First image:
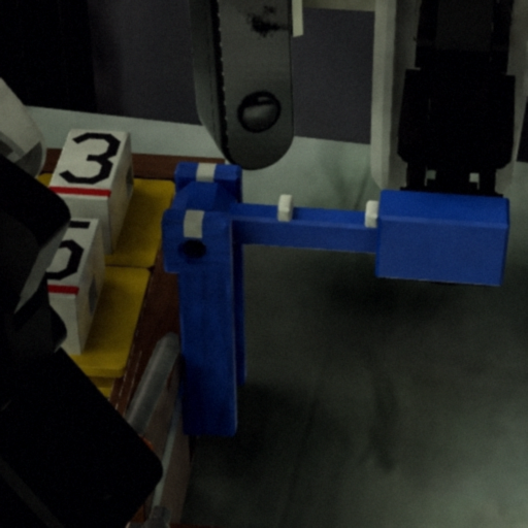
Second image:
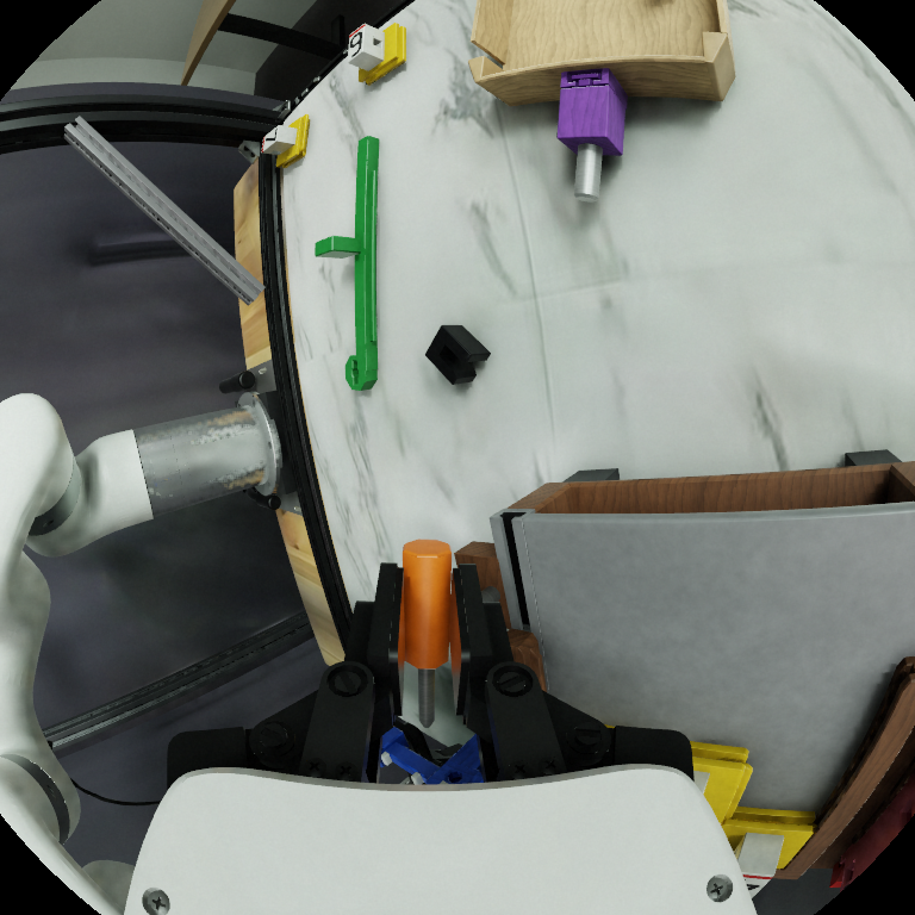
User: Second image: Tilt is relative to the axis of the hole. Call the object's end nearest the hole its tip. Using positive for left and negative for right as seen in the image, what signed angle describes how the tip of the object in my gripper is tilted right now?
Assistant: 13°
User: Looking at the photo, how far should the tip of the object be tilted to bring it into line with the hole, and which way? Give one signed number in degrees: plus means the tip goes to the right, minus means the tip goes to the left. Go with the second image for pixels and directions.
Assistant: 13°
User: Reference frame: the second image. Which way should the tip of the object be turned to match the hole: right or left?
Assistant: Right
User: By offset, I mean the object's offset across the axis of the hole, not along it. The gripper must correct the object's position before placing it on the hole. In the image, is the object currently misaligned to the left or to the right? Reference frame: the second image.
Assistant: To the left
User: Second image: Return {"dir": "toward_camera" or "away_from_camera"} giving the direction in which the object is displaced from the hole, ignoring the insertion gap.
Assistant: {"dir": "toward_camera"}
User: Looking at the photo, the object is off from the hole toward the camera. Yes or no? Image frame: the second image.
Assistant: Yes
